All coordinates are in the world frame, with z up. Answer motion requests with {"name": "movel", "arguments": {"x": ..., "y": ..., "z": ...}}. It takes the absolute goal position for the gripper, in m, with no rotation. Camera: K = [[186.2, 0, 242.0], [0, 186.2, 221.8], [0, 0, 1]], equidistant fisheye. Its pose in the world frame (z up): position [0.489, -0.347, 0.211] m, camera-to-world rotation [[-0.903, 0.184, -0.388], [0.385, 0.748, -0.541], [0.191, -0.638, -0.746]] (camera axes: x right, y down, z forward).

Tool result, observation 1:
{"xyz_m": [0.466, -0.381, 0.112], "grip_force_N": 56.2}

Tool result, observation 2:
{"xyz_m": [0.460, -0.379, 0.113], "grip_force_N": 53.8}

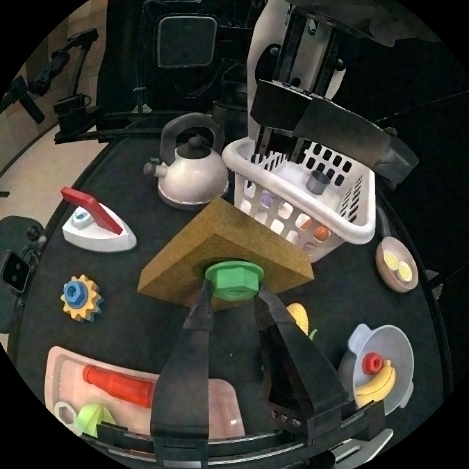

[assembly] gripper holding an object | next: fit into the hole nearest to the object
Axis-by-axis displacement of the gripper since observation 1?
[-0.006, 0.002, 0.001]
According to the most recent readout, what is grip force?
53.8 N
